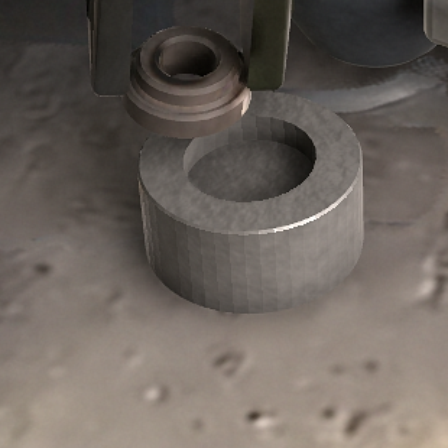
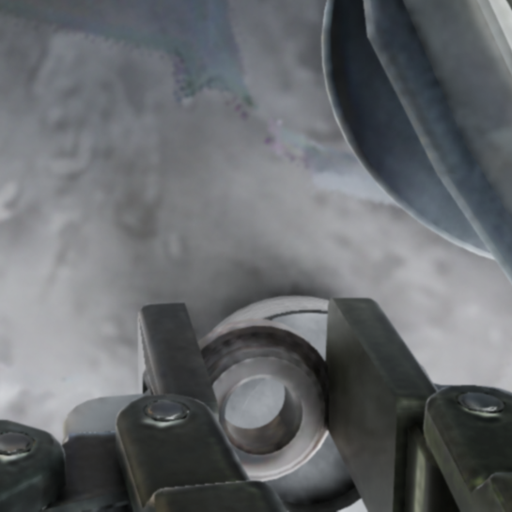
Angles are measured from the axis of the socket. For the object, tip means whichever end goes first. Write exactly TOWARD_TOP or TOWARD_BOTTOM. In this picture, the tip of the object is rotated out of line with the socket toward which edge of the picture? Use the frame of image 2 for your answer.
TOWARD_TOP
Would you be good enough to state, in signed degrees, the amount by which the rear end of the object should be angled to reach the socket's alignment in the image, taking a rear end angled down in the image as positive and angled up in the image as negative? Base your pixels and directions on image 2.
-6°
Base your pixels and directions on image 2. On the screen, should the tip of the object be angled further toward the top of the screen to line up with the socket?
No
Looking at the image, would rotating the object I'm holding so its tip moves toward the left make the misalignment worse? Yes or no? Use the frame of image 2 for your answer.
Yes
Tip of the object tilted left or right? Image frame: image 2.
Left
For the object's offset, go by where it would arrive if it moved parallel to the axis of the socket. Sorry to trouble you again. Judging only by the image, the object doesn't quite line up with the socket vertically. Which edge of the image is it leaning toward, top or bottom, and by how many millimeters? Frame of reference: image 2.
Top, 9 mm
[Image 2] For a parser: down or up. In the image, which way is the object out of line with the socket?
up
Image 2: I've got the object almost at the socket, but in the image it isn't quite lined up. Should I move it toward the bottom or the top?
bottom
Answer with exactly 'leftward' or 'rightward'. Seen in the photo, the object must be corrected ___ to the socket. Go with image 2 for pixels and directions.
rightward
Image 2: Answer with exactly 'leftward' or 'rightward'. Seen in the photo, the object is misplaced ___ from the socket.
leftward
